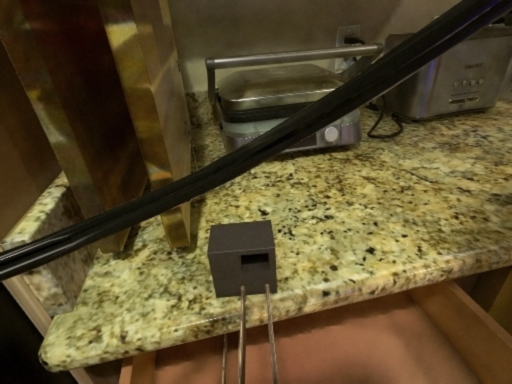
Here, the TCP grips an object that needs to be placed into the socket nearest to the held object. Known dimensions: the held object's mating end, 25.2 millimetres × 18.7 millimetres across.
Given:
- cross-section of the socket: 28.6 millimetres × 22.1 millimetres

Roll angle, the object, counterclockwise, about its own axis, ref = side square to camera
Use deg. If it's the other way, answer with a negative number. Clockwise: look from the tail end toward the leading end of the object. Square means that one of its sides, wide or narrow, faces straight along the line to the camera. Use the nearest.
2.2

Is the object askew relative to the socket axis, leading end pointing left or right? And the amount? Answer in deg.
Right, 1.0°

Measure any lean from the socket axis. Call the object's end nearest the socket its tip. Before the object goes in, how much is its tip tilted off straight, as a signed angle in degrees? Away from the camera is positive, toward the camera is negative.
+13.7°

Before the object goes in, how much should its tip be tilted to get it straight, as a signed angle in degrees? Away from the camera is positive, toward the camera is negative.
-13.7°

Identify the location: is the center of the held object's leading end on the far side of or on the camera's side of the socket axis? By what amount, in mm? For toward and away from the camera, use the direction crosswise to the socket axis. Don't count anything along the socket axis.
Far side, 6.5 mm

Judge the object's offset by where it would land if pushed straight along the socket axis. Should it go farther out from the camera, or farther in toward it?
Farther in toward the camera, 6.5 mm.

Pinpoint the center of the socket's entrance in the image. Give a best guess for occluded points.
(254, 262)

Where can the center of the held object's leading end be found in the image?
(255, 292)

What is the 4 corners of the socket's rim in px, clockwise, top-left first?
(239, 255), (268, 252), (269, 269), (241, 271)

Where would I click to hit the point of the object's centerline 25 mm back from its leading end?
(256, 312)

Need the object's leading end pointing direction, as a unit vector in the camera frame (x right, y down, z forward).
[-0.02, -0.29, 0.96]

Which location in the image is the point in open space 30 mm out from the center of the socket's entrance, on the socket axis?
(256, 286)

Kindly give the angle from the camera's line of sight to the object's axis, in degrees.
36.3°

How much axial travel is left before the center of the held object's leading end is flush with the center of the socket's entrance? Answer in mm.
31.0 mm

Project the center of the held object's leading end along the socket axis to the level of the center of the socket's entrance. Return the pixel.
(253, 267)

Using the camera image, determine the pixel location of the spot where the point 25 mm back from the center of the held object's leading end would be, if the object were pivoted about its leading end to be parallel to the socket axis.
(257, 317)

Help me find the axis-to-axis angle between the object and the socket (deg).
13.7°
